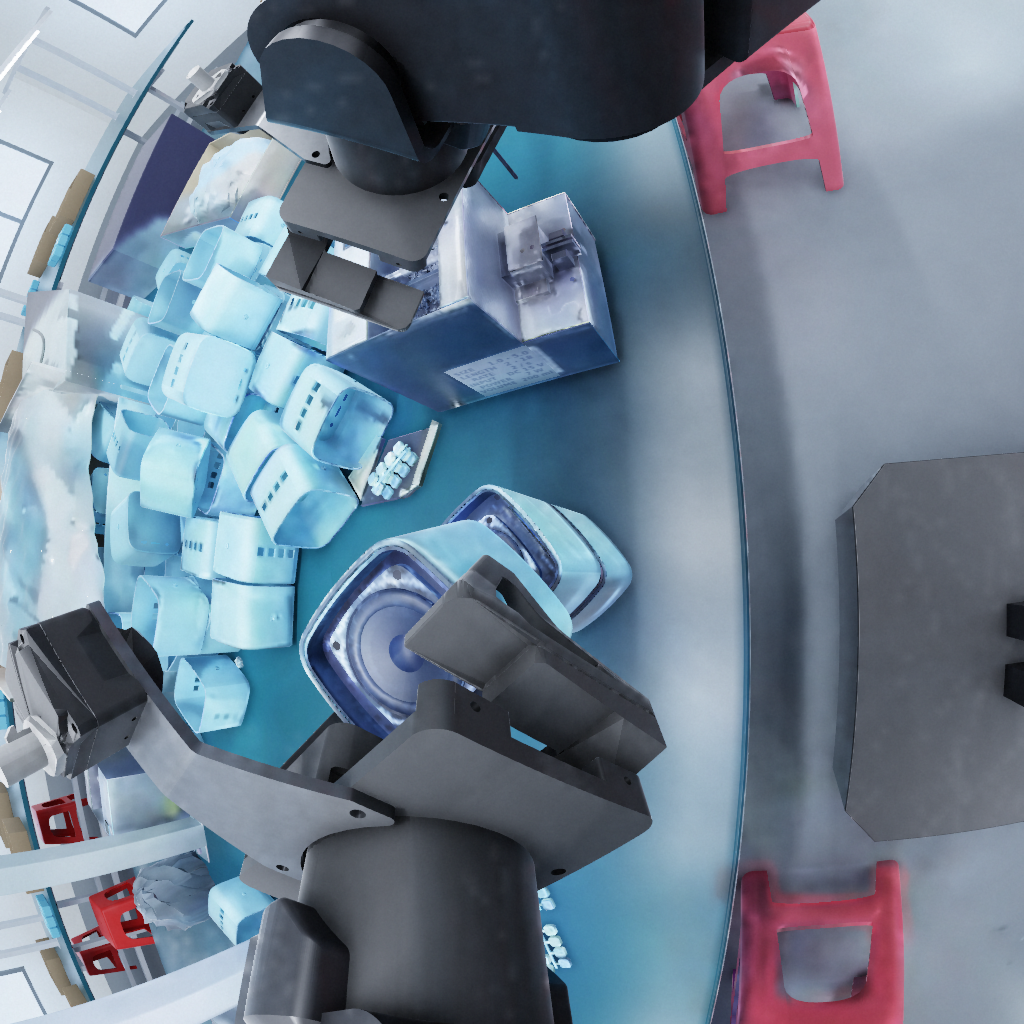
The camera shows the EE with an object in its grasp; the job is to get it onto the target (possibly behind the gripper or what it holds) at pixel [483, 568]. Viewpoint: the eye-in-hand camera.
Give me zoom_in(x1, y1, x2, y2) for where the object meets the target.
zoom_in(230, 360, 680, 810)
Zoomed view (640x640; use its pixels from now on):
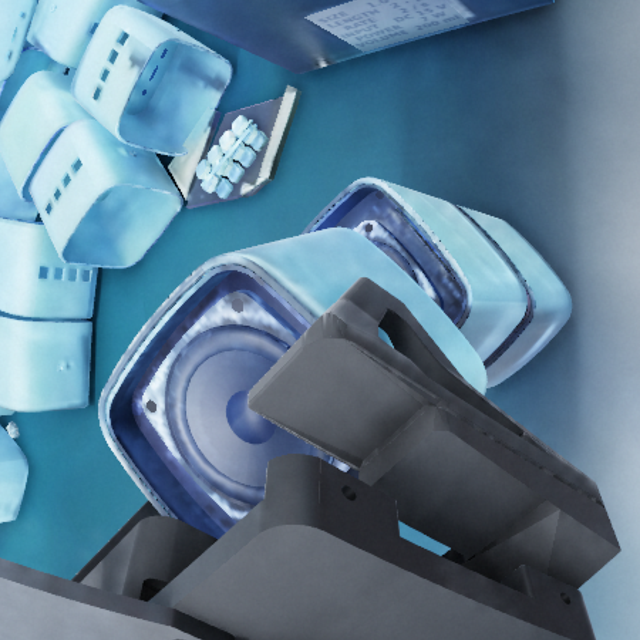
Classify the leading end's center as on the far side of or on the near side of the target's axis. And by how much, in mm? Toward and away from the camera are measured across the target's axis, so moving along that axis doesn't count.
Near side, 19 mm
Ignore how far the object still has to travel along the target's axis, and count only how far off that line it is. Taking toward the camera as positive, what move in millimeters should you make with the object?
-19 mm
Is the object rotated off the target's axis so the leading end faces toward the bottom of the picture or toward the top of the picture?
Up
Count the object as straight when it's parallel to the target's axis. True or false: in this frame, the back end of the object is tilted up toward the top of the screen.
False
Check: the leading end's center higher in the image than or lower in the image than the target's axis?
Lower
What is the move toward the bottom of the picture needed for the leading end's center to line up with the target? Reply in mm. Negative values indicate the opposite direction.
-25
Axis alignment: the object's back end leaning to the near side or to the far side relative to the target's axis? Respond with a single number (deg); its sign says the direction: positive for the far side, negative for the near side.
-8.4
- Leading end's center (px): (345, 370)
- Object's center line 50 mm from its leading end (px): (270, 423)
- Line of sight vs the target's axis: 30.6°
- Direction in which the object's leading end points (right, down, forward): [0.31, -0.08, 0.95]
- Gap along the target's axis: 44 mm
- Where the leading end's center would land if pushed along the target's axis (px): (410, 362)
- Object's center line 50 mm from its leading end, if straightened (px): (242, 382)
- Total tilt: 14.8°
